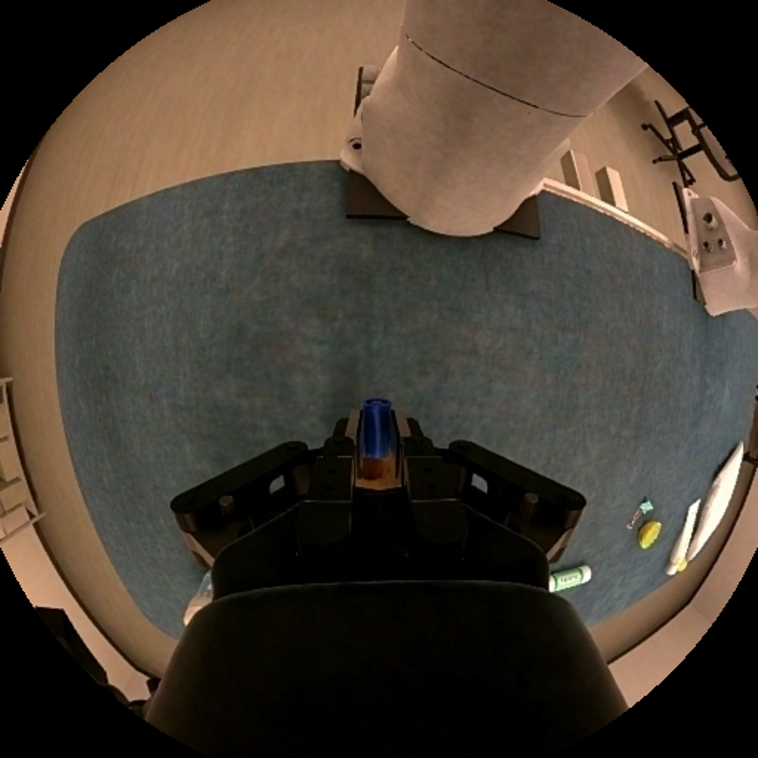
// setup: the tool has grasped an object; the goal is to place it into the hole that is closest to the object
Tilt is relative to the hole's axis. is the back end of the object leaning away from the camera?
yes
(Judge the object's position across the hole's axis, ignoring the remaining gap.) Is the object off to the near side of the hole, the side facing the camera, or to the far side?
near
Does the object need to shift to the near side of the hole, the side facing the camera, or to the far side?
far
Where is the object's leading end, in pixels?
[377, 453]
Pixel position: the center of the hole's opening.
[370, 468]
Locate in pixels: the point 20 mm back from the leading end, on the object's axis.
[376, 421]
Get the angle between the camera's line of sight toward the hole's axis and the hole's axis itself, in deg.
47
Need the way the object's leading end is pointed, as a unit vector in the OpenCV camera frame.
[0.00, 0.98, 0.19]
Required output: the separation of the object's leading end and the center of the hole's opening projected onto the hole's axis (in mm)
15.1
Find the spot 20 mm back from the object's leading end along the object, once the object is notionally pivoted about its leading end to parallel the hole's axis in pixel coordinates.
[379, 425]
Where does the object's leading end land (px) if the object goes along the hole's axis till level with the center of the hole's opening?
[375, 471]
